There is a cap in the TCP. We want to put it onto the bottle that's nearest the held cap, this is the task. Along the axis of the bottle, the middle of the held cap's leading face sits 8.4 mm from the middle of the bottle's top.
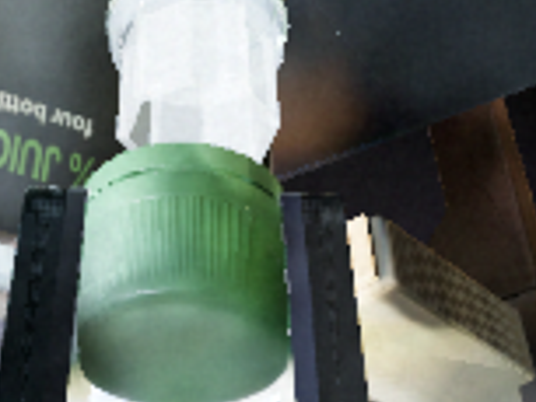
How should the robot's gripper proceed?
Shift the cap 2 mm to the right and 3 mm toward the viewer. Then slide it straight on.
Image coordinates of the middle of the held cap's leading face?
[183, 205]
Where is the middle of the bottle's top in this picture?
[197, 131]
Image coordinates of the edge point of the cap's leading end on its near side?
[182, 139]
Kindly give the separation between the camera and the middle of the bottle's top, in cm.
14.1 cm
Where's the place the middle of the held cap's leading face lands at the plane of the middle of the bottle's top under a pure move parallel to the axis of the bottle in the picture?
[183, 147]
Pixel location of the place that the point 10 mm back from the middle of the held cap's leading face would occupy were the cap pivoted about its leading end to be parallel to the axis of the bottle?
[182, 282]
